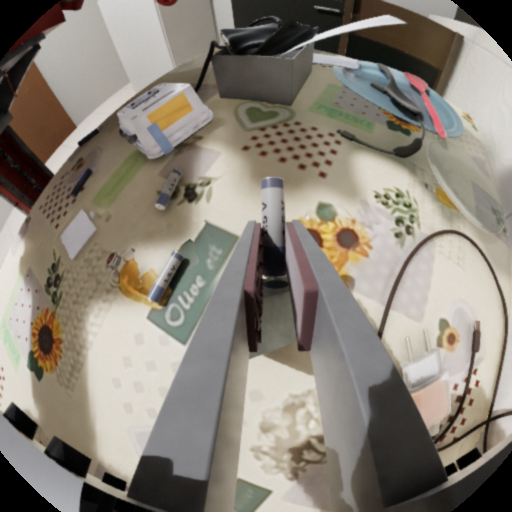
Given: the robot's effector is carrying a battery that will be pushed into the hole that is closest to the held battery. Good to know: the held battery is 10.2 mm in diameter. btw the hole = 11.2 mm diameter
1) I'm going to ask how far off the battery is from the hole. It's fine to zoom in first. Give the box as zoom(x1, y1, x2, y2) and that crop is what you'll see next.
zoom(230, 190, 350, 310)
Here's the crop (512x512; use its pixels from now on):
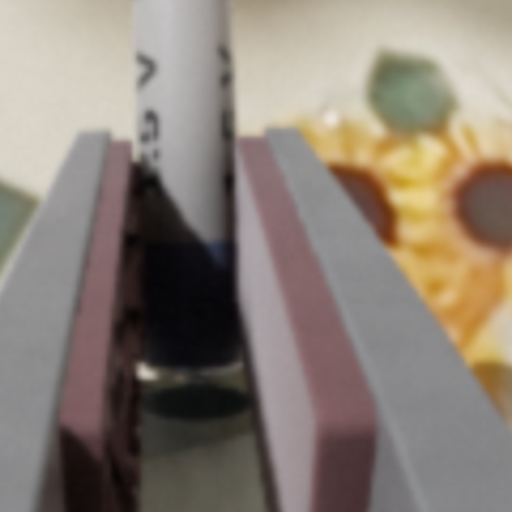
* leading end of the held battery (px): (194, 379)
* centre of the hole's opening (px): (196, 401)
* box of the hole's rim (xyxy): [140, 384, 253, 420]
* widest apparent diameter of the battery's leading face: 99 px
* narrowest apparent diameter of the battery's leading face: 16 px
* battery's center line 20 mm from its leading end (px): (188, 184)
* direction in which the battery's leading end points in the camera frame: [0.03, 1.00, 0.05]
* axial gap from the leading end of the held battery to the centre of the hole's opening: 1.2 mm
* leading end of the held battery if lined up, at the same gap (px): (196, 389)
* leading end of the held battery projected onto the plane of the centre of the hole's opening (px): (194, 391)
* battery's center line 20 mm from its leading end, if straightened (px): (190, 184)
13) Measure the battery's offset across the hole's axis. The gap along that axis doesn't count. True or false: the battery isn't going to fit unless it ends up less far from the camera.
True
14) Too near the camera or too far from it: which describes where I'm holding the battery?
Too far from it.
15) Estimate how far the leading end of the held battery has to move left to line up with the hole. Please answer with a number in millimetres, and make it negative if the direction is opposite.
-0.2
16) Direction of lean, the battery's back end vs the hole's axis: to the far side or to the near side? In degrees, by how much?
8° to the far side
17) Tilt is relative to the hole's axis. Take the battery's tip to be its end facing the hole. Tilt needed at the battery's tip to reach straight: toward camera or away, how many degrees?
Away, 8°
